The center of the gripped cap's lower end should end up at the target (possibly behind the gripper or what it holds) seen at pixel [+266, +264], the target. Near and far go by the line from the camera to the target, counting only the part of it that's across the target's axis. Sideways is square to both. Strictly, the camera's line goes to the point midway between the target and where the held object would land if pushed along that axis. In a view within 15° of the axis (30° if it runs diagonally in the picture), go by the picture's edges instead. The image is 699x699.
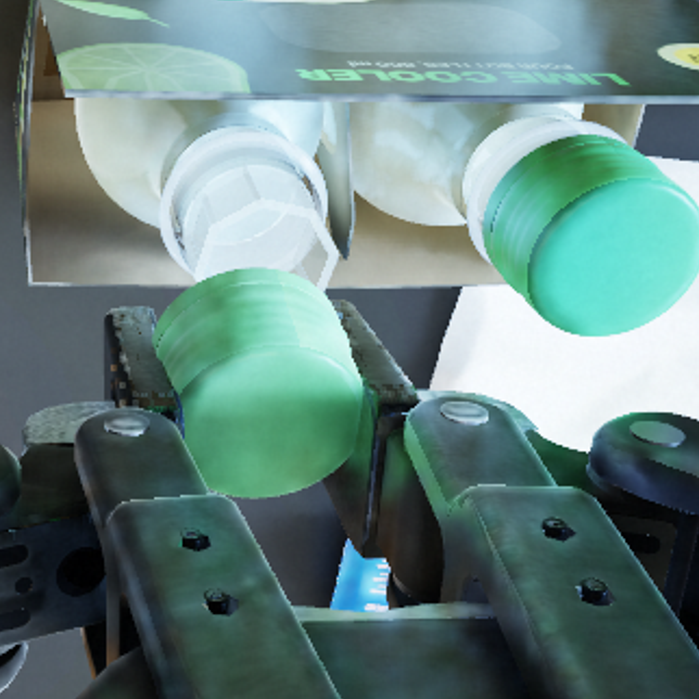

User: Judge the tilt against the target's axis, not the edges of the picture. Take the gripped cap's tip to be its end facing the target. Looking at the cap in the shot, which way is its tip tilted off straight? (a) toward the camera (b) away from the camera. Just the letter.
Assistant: a

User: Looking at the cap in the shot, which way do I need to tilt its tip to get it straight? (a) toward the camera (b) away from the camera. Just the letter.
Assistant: b

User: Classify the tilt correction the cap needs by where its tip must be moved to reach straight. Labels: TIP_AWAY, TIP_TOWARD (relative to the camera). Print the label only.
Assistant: TIP_AWAY

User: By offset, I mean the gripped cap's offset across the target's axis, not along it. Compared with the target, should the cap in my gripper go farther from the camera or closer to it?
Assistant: It should go closer to the camera.

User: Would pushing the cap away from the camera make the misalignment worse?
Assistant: Yes

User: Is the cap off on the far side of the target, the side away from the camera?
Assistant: Yes

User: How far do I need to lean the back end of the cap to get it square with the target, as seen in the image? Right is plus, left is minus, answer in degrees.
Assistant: 2°

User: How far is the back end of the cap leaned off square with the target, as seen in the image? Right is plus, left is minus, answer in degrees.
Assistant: -2°

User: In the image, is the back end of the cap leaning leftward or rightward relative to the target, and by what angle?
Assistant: Leftward, 2°

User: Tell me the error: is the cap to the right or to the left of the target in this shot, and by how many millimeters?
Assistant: To the left, 6.9 millimeters

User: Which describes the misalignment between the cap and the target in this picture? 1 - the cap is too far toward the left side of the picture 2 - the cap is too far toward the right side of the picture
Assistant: 1
